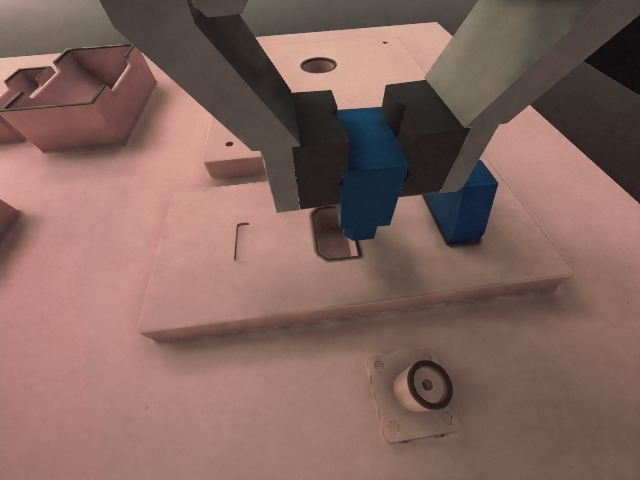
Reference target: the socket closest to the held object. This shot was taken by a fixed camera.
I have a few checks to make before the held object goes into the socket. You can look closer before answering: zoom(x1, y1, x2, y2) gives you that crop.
zoom(270, 130, 460, 320)
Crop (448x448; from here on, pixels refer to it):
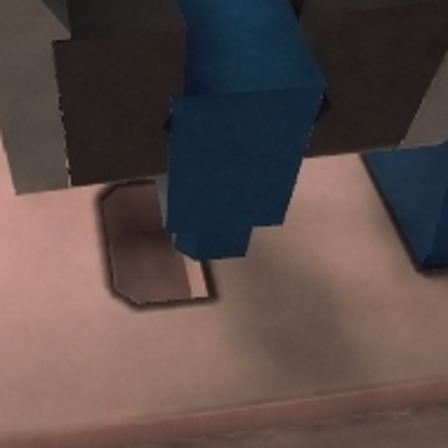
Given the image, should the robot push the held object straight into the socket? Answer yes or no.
No. Move the held object 0.57 cm left. Then slide it straight in.
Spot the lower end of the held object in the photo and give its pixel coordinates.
[198, 204]
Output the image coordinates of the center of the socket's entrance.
[150, 236]
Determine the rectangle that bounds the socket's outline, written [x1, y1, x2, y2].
[101, 177, 207, 301]
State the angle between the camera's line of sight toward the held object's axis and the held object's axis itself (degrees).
41
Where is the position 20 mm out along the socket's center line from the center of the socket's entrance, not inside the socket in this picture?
[153, 121]
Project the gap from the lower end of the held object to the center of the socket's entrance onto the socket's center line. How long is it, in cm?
0.76 cm
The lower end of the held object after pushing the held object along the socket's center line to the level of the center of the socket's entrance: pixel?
[194, 241]
